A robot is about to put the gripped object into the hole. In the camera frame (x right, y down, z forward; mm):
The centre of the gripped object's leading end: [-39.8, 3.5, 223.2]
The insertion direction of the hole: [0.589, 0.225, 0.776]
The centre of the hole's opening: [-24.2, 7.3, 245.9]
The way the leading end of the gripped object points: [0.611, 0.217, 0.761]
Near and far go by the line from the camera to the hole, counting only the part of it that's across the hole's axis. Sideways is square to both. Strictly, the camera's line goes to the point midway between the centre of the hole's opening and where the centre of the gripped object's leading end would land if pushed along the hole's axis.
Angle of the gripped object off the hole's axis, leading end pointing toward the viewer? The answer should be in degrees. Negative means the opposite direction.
1
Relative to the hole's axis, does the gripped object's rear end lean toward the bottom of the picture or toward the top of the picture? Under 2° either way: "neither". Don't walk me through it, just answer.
neither
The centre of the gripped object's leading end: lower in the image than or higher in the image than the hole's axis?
Lower
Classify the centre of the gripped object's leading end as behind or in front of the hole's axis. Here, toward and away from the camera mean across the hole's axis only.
In front
